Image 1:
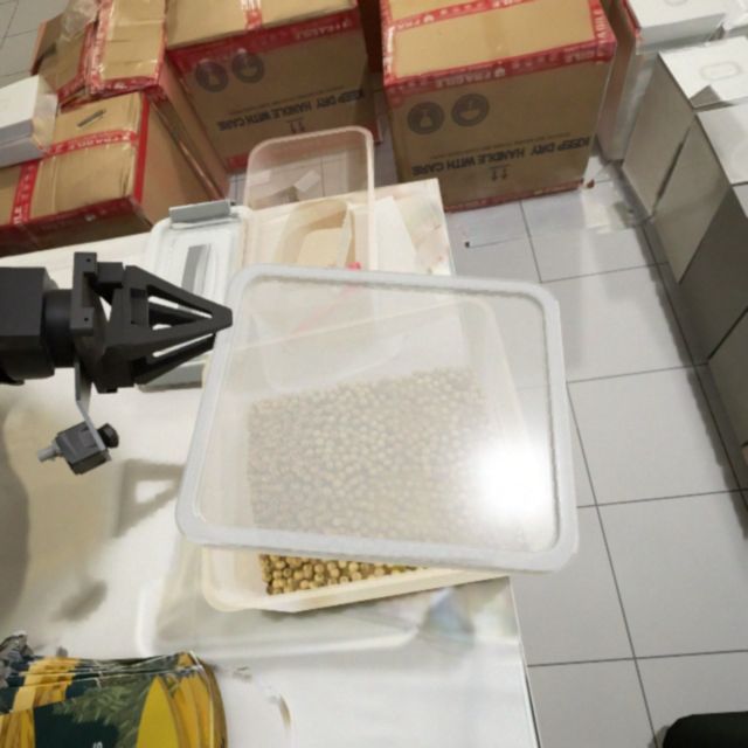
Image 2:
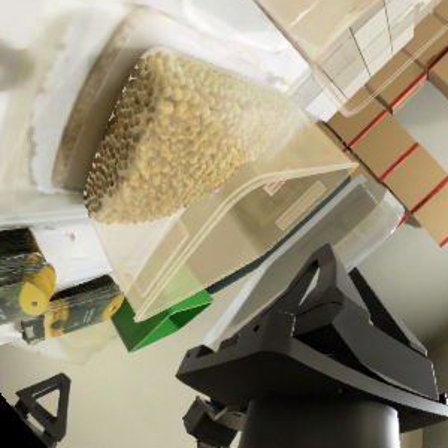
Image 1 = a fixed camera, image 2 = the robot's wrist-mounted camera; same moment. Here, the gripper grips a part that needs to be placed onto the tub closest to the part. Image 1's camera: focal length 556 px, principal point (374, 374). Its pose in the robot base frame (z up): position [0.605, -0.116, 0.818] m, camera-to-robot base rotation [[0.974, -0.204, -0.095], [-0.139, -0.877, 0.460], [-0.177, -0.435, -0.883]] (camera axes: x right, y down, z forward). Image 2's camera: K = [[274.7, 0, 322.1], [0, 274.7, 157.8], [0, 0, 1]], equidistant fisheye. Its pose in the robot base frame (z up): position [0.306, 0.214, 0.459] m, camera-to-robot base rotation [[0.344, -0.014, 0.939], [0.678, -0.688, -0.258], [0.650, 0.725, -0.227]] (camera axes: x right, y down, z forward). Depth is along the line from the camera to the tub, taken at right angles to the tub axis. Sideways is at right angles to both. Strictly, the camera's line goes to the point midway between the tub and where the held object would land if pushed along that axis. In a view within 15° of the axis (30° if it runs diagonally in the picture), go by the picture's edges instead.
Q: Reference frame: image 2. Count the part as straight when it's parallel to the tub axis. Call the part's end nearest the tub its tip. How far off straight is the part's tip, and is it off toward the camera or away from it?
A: 9°, toward the camera
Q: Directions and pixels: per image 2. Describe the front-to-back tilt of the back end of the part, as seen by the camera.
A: Leaning away from the camera
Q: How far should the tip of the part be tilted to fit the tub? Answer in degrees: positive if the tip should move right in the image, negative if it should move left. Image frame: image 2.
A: +5°
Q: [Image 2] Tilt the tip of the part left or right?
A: Right
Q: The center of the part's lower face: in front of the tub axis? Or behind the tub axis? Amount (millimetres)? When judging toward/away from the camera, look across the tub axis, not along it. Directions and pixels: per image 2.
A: Behind, 17.7 mm
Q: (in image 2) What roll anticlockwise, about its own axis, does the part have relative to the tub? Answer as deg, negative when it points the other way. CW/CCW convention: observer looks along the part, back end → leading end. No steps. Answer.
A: -13
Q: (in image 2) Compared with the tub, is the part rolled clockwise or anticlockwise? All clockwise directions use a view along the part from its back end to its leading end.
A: Clockwise
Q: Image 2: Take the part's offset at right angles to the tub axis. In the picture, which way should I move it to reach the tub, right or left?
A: left
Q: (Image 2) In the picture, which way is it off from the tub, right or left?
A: right
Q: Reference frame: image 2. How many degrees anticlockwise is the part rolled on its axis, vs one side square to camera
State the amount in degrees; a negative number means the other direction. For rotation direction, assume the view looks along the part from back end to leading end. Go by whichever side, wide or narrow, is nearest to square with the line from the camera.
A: 19
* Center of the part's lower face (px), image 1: (384, 406)
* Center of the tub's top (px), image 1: (356, 438)
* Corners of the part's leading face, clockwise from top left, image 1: (238, 273), (550, 294), (573, 579), (174, 546)
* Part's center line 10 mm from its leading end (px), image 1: (384, 401)
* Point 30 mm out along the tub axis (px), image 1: (348, 425)
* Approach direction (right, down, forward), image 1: [0.18, 0.44, 0.88]
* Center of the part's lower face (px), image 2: (295, 246)
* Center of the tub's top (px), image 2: (260, 238)
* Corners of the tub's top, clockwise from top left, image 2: (248, 179), (362, 163), (264, 254), (130, 326)
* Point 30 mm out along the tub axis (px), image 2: (278, 260)
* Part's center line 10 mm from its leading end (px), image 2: (301, 252)
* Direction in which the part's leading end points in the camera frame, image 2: [-0.69, -0.72, 0.05]
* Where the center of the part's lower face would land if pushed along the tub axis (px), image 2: (278, 226)
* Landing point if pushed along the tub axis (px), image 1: (389, 420)
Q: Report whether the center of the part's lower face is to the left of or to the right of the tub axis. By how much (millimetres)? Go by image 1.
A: Right, 29.5 mm
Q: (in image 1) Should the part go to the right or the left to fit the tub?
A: It should go to the left.
